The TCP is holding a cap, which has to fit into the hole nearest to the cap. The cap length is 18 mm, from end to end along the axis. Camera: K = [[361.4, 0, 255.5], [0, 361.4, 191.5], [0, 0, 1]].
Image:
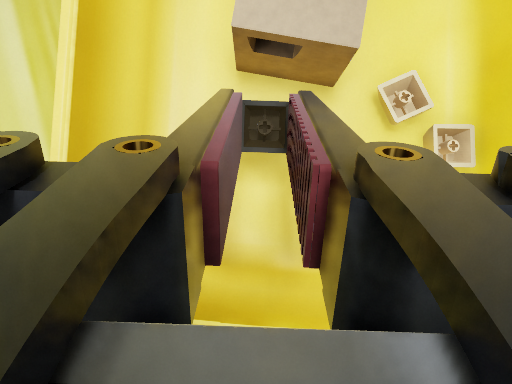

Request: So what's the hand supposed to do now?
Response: Swing the cap's tail end 8° left and 5° closer to the camera, pivoting on its leading end. Move the cap 0.6 mm farther from the camera. Then guide it straight in.
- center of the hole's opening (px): (274, 48)
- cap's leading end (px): (265, 102)
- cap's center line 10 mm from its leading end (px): (264, 130)
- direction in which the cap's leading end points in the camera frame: [0.03, -1.00, -0.03]
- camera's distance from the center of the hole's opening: 14.2 cm
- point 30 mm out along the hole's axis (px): (260, 128)
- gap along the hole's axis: 20.6 mm
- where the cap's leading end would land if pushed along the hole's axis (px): (275, 47)
